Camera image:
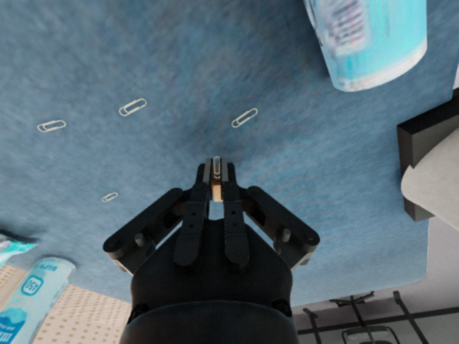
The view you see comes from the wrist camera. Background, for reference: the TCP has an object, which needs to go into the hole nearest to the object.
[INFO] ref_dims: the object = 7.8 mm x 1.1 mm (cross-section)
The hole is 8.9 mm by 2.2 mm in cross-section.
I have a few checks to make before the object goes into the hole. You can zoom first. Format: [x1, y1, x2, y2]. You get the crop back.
[170, 130, 270, 230]
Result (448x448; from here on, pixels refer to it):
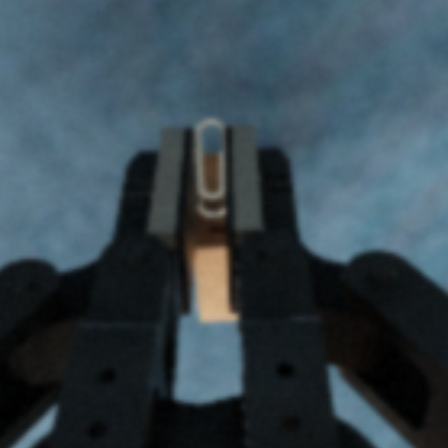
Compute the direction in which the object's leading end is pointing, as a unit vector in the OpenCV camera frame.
[0.00, 0.75, 0.66]
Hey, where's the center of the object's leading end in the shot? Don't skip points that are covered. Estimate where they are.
(214, 216)
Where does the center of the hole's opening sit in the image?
(227, 229)
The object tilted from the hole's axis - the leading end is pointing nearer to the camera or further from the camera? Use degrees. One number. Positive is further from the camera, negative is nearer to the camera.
2.0
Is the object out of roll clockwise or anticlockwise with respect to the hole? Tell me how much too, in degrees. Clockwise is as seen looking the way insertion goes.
Can't tell exactly from this view: somewhere between 13.0° clockwise and 21.0° anticlockwise. A closer look or another angle would help.
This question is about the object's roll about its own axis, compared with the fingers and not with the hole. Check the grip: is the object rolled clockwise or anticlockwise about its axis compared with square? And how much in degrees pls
Can't tell exactly from this view: probably between 12.0° clockwise and 22.0° anticlockwise. A closer look or another angle would help.
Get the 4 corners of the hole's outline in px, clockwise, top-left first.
(208, 226), (246, 225), (246, 231), (208, 233)
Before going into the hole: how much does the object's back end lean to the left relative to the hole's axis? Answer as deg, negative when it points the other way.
-0.7
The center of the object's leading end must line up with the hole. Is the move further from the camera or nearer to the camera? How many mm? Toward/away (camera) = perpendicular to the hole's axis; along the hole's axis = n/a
4.6 mm nearer
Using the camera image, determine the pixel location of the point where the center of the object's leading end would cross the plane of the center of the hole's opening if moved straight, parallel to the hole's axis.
(214, 217)
